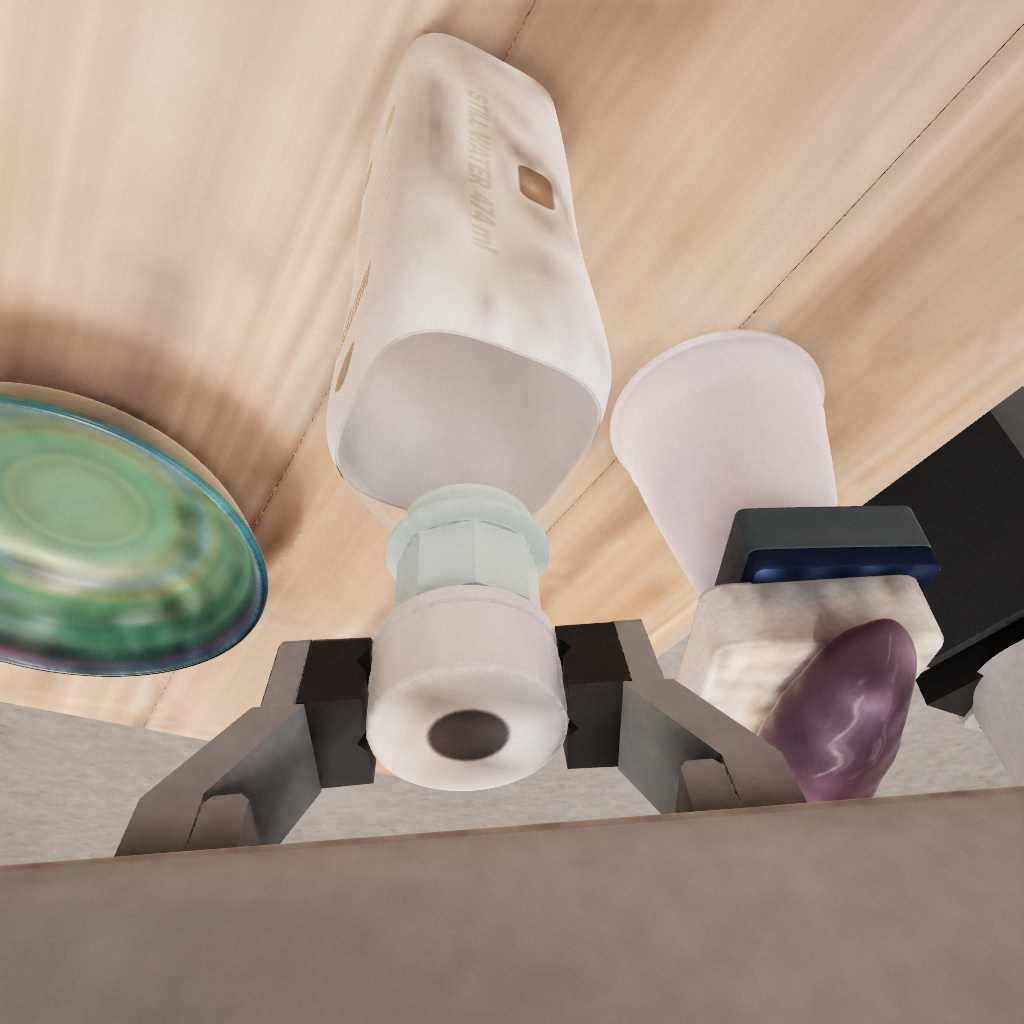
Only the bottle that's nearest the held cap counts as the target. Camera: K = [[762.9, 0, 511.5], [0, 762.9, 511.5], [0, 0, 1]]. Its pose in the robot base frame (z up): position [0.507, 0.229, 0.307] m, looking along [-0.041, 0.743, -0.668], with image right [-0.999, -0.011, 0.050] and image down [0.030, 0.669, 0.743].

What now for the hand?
Swing the held cap's tail end 10° to the far side, pivoting on its leading end. Then push it straight on.
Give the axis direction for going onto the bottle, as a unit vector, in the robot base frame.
[0.00, 0.00, -1.00]
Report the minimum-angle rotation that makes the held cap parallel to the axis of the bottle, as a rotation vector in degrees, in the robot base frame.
[-10, 2, 0]
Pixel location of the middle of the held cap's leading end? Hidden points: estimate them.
(465, 650)
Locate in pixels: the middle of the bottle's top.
(468, 626)
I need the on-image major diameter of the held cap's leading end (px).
185
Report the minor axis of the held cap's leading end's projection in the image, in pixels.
125
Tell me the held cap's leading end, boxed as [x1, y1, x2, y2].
[371, 582, 556, 709]
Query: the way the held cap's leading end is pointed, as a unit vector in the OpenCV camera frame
[-0.08, -0.61, 0.79]
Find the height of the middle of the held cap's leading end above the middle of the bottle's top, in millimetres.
5
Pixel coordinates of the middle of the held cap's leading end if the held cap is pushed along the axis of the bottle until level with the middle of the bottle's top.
(465, 625)
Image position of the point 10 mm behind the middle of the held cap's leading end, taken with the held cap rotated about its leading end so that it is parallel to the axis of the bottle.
(465, 703)
